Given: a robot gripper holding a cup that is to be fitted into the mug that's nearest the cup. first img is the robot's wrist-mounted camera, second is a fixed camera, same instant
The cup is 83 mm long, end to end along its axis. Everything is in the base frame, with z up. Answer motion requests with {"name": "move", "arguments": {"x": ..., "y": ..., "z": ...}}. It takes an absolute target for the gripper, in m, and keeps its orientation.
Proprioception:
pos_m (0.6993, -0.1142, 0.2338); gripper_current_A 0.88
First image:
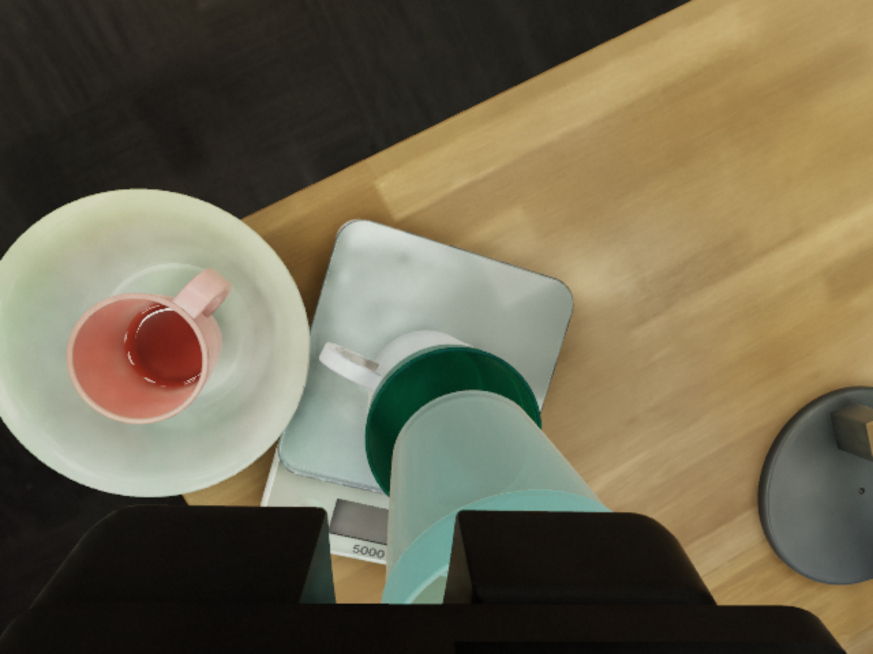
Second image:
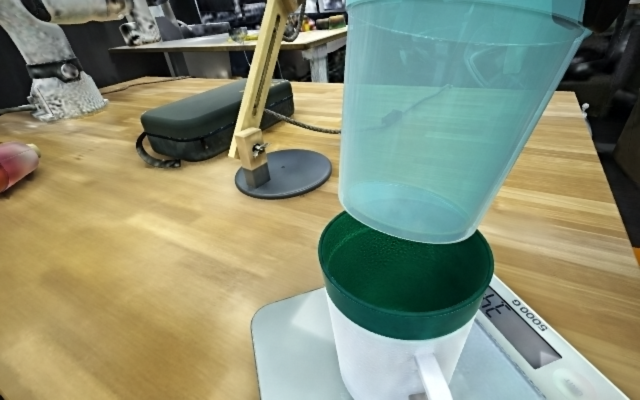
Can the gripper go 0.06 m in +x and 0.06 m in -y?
{"name": "move", "arguments": {"x": 0.7593, "y": -0.1742, "z": 0.2338}}
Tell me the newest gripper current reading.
0.88 A
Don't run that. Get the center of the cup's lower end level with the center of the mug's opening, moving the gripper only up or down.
{"name": "move", "arguments": {"x": 0.6993, "y": -0.1142, "z": 0.2149}}
